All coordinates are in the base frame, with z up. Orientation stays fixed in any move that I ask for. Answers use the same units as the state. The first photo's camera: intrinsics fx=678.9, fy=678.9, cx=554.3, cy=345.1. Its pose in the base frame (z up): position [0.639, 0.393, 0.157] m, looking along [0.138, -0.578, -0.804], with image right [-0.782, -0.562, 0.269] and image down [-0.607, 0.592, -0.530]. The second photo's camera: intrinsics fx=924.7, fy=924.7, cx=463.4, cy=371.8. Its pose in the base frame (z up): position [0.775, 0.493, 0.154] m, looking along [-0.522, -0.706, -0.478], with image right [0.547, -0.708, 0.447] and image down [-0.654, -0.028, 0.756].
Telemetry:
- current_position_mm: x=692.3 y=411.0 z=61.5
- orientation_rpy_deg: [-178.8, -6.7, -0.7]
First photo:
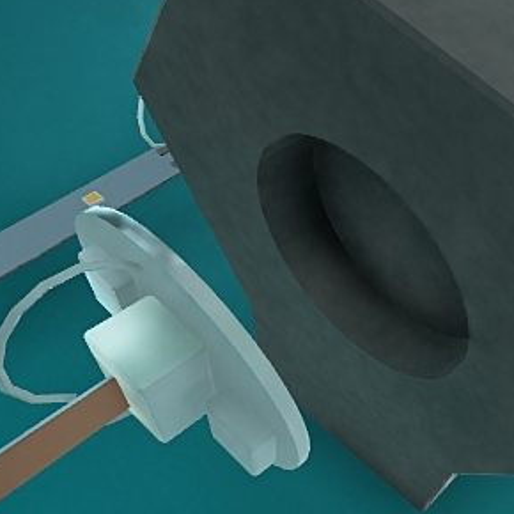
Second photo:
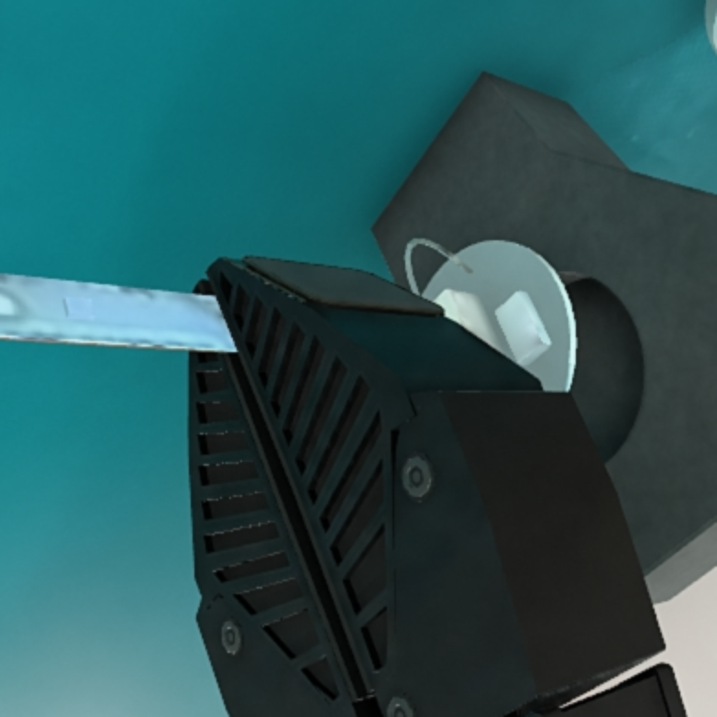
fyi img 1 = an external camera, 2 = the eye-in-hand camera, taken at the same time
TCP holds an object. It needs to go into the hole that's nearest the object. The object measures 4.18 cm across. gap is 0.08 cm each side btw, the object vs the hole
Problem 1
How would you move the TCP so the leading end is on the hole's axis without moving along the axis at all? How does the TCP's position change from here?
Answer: x=-4.9 y=0.0 z=0.5
